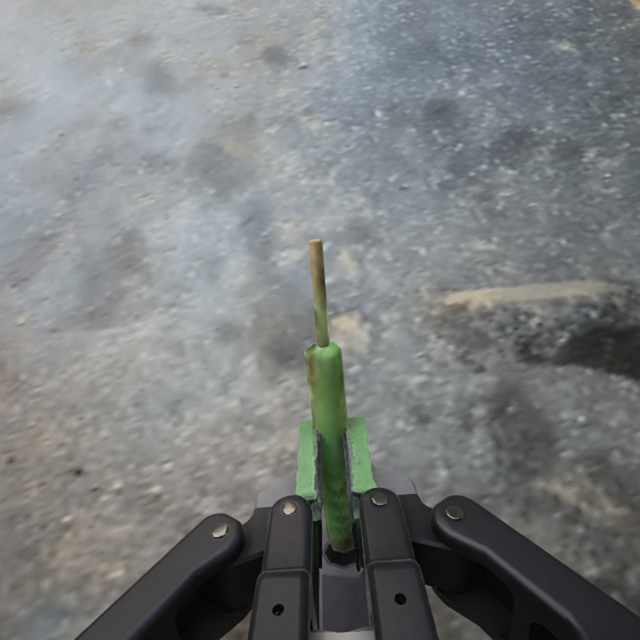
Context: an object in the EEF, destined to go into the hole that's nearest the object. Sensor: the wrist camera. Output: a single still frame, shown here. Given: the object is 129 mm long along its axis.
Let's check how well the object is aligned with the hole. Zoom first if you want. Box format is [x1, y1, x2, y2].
[240, 450, 390, 600]
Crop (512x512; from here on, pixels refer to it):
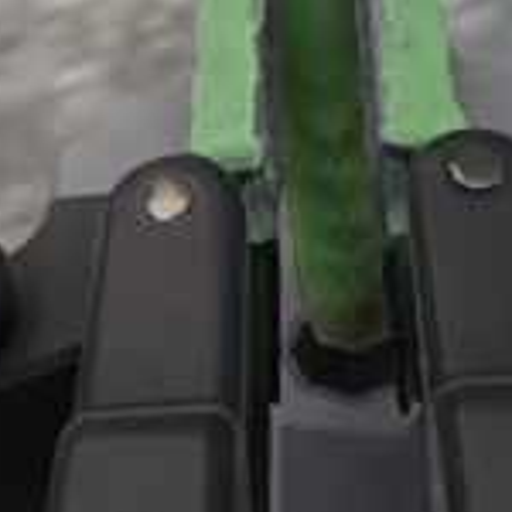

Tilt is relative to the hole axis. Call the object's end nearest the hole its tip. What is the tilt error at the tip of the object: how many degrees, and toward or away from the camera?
13° away from the camera

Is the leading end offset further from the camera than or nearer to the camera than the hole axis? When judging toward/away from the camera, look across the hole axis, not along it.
Further

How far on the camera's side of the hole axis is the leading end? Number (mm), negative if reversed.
-3.2

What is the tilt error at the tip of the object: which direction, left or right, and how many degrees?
Right, 4°

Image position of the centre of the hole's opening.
[350, 349]

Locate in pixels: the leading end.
[352, 313]

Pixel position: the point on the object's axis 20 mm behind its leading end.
[340, 193]

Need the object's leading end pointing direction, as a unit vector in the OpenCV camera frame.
[0.10, 0.93, 0.36]

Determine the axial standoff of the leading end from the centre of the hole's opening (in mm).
2.5

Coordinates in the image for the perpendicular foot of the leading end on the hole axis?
[350, 331]

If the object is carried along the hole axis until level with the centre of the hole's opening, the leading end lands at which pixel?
[352, 331]
